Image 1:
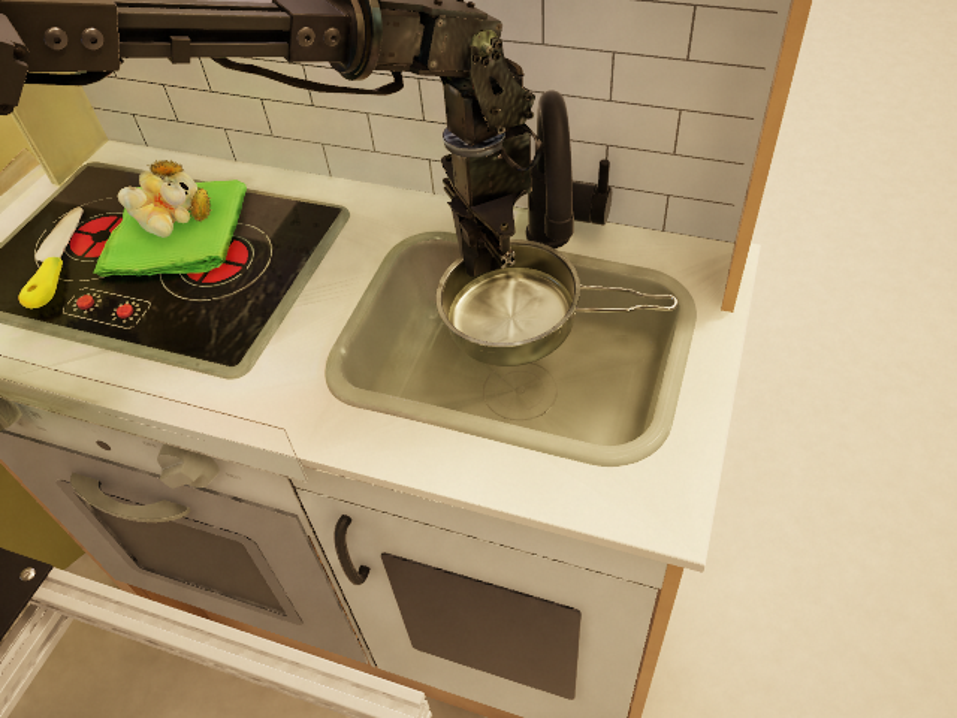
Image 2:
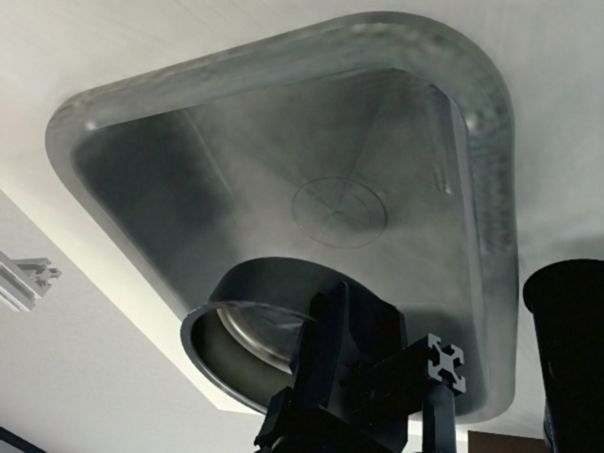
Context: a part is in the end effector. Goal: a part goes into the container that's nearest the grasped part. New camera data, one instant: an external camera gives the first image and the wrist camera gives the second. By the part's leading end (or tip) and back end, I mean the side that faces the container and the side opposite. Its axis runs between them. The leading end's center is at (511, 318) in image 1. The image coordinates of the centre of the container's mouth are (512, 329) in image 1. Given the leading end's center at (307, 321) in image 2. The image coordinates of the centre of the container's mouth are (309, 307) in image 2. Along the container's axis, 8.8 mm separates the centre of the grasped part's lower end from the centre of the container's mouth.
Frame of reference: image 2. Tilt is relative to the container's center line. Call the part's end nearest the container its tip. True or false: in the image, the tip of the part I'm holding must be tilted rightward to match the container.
False

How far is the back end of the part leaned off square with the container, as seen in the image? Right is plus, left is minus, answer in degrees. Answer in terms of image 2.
-3.9°

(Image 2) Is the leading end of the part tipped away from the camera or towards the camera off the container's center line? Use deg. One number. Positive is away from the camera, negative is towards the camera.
+1.1
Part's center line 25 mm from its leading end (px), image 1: (508, 294)
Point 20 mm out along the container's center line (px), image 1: (511, 309)
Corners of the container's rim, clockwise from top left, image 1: (410, 231), (689, 280), (646, 457), (323, 381)
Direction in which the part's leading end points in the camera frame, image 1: [0.13, 0.62, 0.78]
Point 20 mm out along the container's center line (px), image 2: (298, 343)
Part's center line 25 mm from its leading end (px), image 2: (290, 368)
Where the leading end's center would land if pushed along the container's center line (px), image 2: (311, 305)
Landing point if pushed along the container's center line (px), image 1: (511, 327)
